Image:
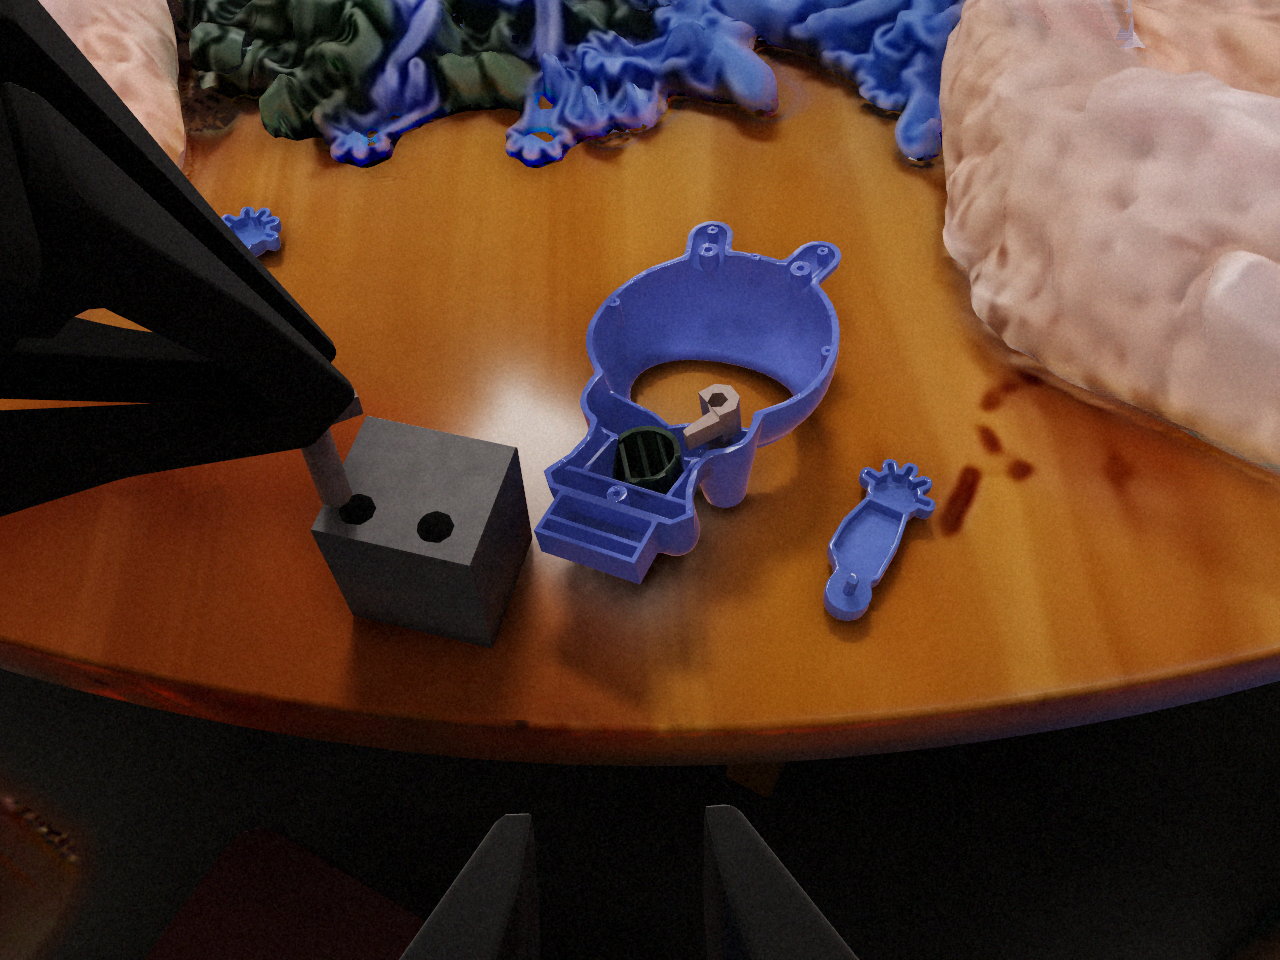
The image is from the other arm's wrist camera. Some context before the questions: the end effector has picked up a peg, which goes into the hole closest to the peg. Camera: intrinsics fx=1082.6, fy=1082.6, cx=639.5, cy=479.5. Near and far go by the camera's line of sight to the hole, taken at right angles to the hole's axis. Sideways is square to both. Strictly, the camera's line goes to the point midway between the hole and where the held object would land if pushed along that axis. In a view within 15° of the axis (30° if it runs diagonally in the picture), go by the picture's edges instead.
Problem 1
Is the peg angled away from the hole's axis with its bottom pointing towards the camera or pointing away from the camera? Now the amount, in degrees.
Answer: Towards, 1 degree
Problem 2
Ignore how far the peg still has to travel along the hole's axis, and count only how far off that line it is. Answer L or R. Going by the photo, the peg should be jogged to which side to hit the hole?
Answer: R
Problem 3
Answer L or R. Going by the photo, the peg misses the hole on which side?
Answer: L
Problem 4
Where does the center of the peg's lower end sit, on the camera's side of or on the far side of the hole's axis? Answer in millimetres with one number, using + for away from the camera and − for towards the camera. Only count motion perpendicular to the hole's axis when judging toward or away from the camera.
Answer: 2.9
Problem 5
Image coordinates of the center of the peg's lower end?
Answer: [336, 495]
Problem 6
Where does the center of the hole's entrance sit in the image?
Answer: [357, 509]
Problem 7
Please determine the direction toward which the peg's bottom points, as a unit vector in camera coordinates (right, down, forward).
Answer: [-0.02, 0.57, 0.82]
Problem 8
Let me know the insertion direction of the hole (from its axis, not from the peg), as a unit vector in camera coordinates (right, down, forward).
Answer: [0.00, 0.55, 0.84]
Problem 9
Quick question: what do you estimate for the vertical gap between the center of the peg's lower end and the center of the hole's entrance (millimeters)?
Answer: 3.4 mm
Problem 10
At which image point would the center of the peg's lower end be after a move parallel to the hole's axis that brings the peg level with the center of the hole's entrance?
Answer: [340, 504]
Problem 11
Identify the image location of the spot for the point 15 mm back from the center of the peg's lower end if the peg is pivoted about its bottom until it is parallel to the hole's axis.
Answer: [317, 452]
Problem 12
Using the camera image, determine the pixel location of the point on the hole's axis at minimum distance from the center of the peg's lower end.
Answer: [353, 500]
